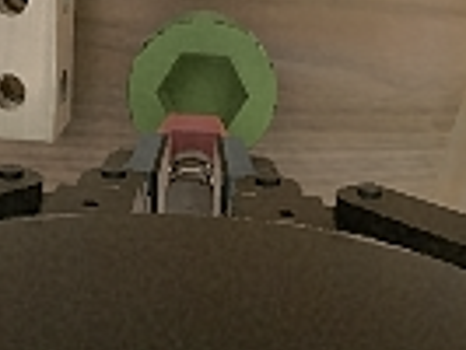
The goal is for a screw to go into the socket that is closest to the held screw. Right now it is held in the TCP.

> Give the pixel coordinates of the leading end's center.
(191, 152)

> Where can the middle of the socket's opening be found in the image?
(202, 94)

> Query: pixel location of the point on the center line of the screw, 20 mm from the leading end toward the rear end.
(190, 183)

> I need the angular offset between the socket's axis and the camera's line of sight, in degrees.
12.6°

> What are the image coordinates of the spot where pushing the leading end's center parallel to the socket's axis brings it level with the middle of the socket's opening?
(192, 130)

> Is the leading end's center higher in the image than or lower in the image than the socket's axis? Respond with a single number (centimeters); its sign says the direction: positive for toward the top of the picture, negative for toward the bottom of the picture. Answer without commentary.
-1.13

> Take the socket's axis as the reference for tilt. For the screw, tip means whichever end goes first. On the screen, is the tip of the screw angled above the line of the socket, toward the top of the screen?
Yes

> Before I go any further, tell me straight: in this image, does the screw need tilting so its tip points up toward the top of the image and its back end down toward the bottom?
No

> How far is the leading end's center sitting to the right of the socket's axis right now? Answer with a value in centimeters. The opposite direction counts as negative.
-0.28

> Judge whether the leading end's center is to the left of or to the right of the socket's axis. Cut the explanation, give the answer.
left
